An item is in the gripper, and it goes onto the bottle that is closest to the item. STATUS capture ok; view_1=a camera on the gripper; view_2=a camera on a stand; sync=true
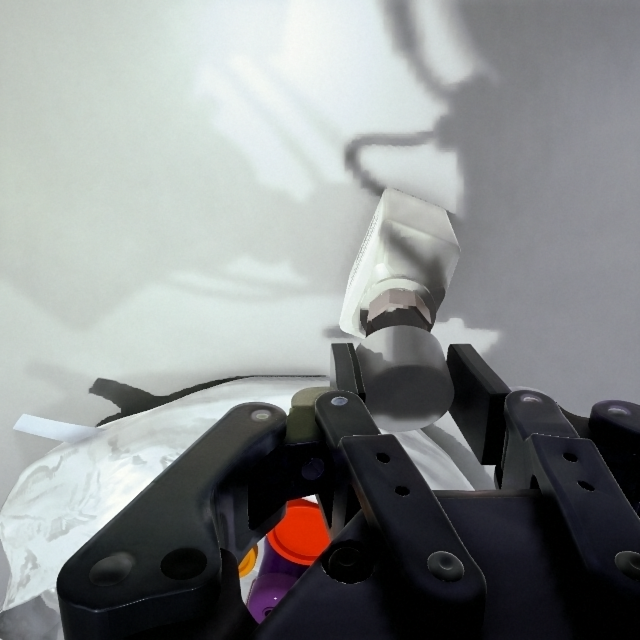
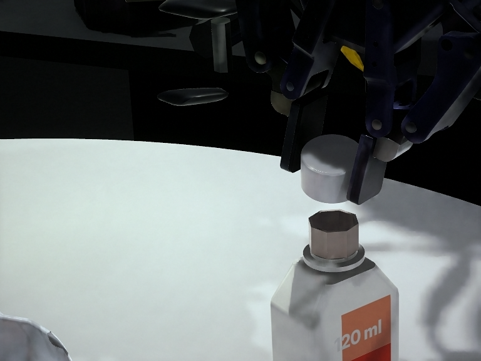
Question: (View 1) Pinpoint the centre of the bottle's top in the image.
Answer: [397, 333]
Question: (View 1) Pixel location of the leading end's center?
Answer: [397, 361]
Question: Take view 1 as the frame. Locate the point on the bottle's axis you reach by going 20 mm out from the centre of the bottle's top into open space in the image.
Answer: [398, 361]
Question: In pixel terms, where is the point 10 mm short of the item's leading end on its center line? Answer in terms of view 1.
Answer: [402, 382]
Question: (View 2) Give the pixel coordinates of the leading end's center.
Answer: [332, 182]
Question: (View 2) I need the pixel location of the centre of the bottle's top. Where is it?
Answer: [333, 220]
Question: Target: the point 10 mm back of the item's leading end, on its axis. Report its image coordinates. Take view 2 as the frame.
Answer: [332, 166]
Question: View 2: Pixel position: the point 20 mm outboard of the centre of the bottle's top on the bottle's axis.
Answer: [332, 183]
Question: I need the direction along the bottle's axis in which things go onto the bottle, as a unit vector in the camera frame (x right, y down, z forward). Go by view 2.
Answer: [0.04, 0.89, 0.45]
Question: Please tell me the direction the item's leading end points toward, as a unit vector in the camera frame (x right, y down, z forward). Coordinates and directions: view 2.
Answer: [0.03, 0.74, 0.67]
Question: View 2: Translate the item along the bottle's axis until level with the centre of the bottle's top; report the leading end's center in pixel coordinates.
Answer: [332, 220]
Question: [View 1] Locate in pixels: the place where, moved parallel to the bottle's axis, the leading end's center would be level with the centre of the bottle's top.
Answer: [396, 333]
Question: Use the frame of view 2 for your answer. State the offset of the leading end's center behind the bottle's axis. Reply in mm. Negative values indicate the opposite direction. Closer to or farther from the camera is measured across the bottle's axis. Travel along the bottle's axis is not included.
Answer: 0.5
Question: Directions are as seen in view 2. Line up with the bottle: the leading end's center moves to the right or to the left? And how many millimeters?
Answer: 0.2 mm right
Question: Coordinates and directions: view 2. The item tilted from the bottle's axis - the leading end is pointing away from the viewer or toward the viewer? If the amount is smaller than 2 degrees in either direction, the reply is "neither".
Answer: away
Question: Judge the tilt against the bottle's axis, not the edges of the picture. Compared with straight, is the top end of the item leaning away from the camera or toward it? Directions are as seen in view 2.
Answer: Toward
